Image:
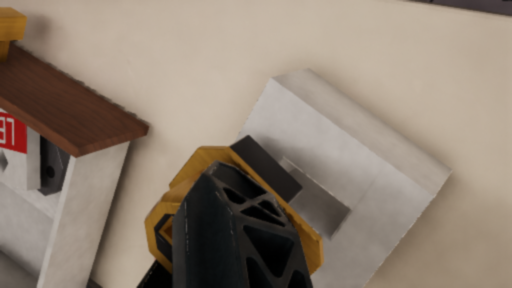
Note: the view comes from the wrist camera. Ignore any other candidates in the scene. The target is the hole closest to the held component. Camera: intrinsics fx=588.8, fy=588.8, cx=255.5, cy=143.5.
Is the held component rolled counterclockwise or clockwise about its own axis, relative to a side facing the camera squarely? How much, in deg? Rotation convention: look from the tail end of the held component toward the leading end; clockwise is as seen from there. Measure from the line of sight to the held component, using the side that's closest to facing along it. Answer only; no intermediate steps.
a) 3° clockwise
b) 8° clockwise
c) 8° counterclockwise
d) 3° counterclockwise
c
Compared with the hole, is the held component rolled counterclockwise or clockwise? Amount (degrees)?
10° clockwise
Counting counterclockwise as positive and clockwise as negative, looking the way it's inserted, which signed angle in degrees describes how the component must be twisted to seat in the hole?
10°
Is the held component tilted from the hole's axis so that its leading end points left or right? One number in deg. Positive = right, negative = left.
-3
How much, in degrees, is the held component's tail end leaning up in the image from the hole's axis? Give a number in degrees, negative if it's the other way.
-3
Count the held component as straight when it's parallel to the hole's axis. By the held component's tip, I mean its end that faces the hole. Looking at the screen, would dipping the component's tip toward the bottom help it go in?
Yes
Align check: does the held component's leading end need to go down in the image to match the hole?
Yes
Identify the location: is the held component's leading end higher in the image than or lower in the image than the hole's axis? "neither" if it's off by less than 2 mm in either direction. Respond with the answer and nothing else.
Higher
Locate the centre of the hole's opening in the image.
[306, 198]
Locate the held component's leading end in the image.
[268, 169]
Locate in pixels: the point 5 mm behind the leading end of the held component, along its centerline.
[262, 174]
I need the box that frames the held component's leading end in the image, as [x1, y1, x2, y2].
[232, 132, 305, 206]
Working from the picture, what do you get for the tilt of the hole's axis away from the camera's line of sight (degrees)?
29
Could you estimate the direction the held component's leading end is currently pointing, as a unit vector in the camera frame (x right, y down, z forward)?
[0.41, -0.27, 0.87]
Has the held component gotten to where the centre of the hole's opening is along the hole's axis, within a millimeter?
No
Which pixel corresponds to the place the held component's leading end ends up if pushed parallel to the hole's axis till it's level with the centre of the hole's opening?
[279, 162]
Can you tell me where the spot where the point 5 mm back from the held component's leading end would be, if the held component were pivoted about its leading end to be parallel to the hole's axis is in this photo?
[261, 173]
